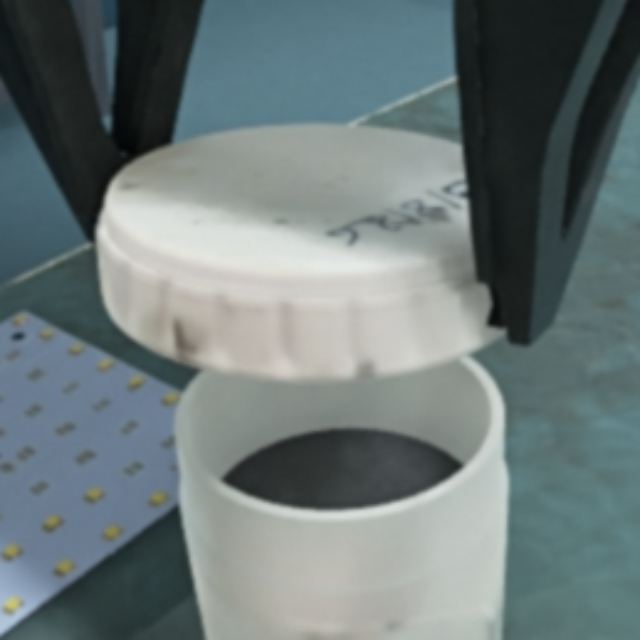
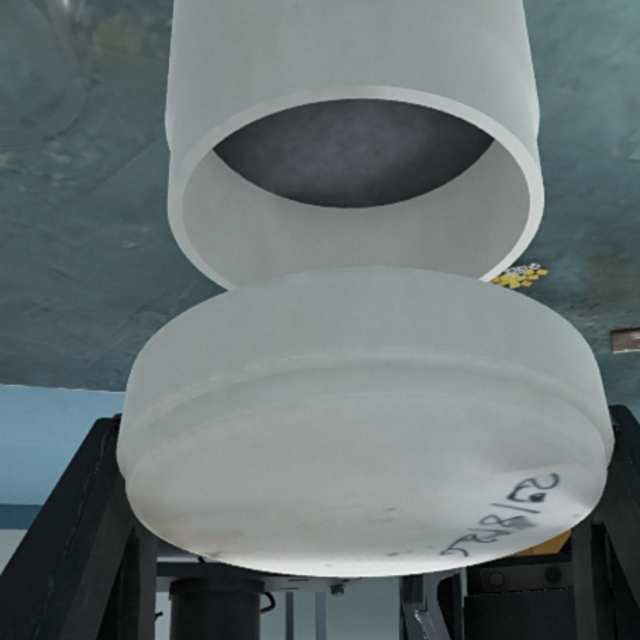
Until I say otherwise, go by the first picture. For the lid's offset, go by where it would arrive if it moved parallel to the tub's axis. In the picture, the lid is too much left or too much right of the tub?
Too much left

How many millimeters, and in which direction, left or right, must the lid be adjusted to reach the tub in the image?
2.1 mm, right

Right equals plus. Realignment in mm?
2.1 mm

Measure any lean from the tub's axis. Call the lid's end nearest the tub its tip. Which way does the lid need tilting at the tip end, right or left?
Right

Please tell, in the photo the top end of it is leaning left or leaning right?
right

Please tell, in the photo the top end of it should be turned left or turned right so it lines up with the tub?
left

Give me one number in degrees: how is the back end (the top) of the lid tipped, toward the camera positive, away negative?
-6°

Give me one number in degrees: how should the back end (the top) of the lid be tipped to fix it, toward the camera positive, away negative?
+6°

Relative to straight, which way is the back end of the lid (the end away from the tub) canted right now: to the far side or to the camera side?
Far side

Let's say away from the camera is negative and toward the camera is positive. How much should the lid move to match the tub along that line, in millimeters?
-4.0 mm
